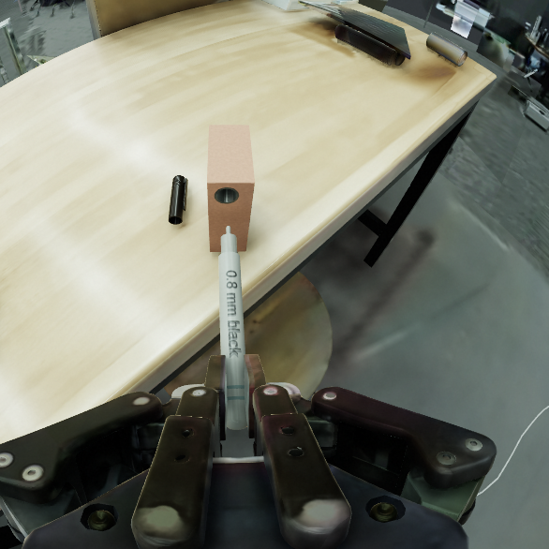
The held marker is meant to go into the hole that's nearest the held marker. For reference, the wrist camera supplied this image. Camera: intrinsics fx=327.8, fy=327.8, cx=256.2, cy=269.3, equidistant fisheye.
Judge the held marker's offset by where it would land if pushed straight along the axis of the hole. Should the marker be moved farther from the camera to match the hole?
Yes

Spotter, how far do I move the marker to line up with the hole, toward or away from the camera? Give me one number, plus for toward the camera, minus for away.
-2 mm
